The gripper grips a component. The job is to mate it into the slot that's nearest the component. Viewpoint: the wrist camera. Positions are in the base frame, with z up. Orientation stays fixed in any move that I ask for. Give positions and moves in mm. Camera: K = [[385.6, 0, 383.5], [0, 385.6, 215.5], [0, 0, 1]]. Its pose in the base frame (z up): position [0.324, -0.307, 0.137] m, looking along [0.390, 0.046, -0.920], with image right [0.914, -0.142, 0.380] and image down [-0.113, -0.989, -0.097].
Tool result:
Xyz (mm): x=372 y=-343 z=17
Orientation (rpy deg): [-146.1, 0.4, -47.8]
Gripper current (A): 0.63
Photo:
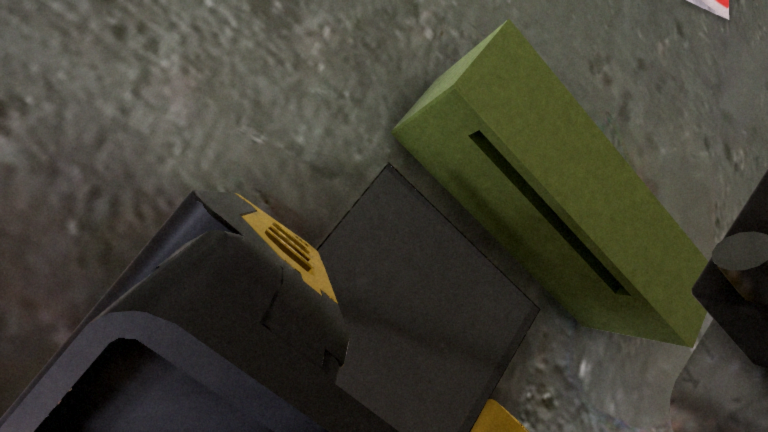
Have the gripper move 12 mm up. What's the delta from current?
x=0 y=0 z=12

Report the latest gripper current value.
0.63 A
